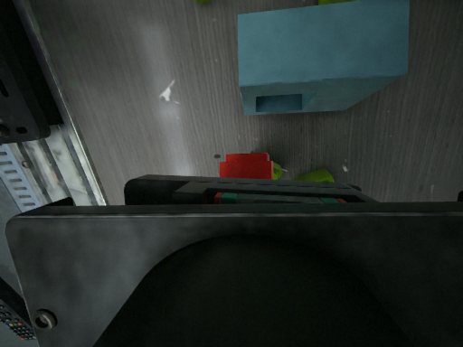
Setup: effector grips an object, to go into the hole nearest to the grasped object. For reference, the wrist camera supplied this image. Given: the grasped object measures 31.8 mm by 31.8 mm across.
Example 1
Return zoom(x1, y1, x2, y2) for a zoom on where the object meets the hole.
zoom(130, 50, 370, 290)
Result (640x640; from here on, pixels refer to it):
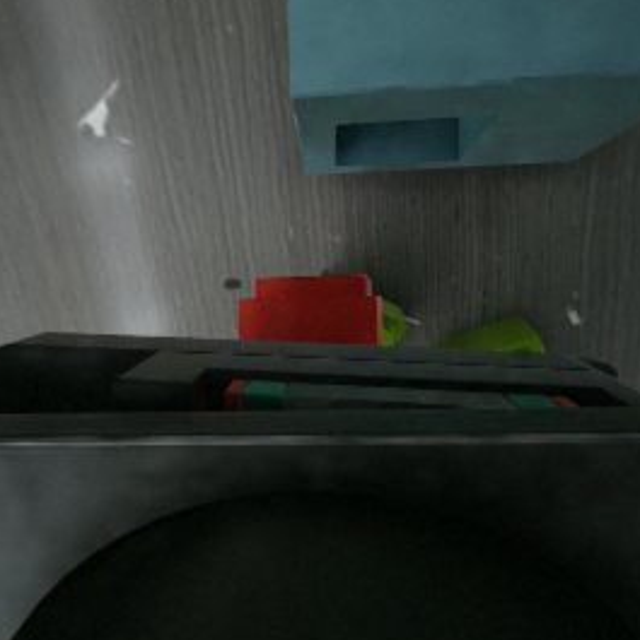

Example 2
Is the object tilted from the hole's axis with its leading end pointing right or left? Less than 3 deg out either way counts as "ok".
ok

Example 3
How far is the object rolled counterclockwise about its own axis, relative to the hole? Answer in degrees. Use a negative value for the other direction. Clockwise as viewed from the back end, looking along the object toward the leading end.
7.6

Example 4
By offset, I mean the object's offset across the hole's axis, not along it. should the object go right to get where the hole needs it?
yes

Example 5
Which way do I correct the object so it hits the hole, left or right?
right

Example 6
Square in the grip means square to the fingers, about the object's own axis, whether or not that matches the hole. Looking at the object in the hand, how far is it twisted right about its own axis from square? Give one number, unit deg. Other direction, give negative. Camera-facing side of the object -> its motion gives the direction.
-9.1

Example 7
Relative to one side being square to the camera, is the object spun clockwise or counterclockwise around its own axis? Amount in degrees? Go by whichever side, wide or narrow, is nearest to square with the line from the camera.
counterclockwise, 9.2 deg

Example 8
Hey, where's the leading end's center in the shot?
(315, 278)

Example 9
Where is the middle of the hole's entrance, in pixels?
(404, 144)

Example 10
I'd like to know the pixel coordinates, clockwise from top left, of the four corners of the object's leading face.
(250, 277), (365, 272), (371, 278), (277, 282)

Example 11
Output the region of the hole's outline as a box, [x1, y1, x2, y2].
[334, 114, 499, 166]

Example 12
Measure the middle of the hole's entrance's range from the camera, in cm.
13.7 cm

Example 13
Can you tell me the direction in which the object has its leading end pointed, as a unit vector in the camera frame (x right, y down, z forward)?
[-0.03, -1.00, -0.05]

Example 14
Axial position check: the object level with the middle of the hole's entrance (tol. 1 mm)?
no

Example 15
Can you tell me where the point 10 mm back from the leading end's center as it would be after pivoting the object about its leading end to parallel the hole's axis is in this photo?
(316, 317)

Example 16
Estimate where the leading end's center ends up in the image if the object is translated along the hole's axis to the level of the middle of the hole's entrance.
(313, 148)
